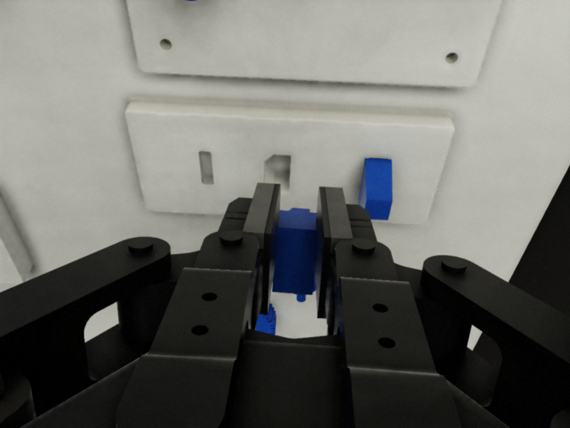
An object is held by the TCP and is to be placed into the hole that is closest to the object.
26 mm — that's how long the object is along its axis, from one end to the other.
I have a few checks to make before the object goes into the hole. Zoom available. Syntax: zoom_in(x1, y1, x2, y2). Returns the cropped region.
zoom_in(170, 110, 400, 340)
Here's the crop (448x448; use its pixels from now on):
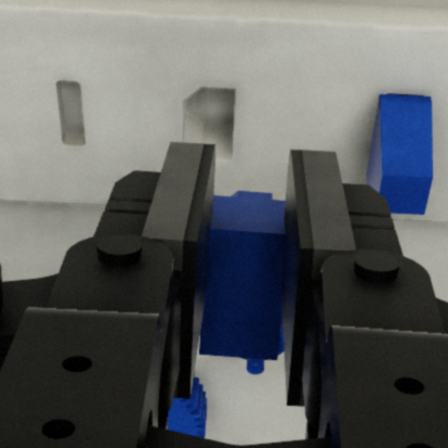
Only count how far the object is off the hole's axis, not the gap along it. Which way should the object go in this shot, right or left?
It should go left.
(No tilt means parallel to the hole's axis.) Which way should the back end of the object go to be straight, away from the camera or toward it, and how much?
Away from the camera, 26 degrees.
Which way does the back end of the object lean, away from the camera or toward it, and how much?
Toward the camera, 26 degrees.
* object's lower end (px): (245, 235)
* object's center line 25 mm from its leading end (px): (243, 293)
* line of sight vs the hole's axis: 41°
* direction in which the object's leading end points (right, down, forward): [0.04, -0.32, 0.95]
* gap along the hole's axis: 29.9 mm
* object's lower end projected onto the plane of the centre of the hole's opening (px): (250, 125)
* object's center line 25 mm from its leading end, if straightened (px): (240, 350)
